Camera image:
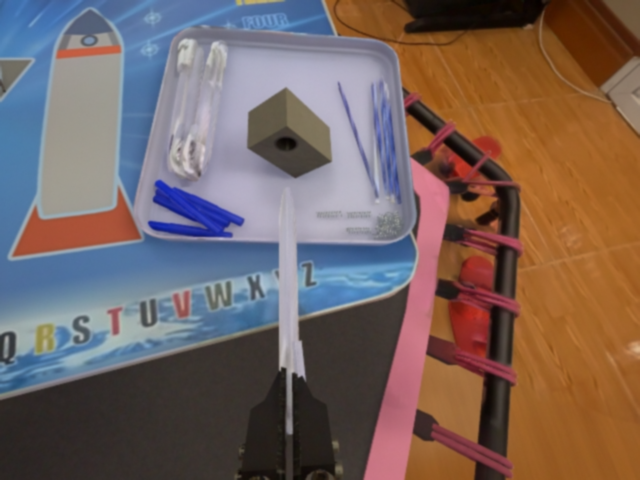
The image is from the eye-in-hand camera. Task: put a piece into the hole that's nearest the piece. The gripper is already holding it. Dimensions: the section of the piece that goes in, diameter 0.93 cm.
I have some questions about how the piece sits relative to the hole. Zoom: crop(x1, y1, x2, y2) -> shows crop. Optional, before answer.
crop(230, 130, 370, 270)
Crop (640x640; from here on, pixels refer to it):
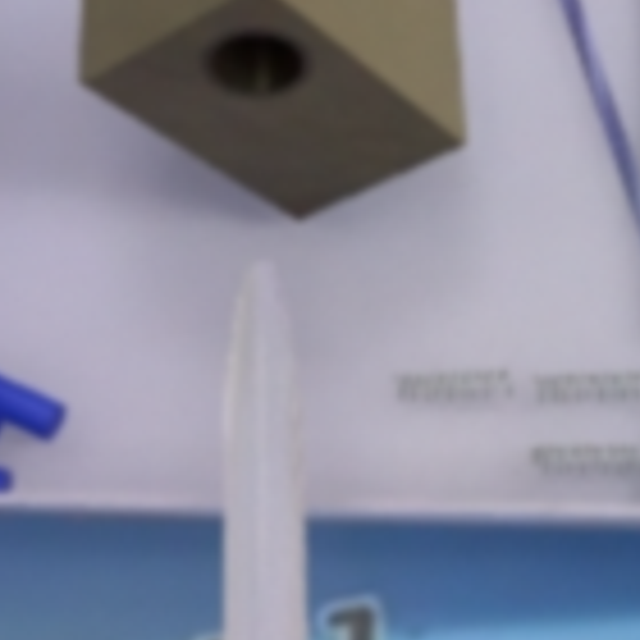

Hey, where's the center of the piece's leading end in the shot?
(261, 267)

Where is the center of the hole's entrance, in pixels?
(257, 64)

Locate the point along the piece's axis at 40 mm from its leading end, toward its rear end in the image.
(264, 557)

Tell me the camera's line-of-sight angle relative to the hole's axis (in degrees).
53°

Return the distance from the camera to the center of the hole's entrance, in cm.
21.3 cm

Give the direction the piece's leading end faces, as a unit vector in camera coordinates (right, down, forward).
[-0.04, -0.94, 0.34]

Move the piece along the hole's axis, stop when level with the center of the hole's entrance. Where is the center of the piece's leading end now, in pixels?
(258, 71)

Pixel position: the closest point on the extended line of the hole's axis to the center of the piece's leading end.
(260, 261)

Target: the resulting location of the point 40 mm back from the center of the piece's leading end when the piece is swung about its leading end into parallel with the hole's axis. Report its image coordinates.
(266, 556)

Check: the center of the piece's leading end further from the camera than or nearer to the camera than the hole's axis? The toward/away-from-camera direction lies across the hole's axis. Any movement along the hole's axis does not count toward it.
further

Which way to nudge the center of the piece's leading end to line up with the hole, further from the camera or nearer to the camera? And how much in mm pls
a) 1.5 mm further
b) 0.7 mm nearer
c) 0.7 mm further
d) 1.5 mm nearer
d
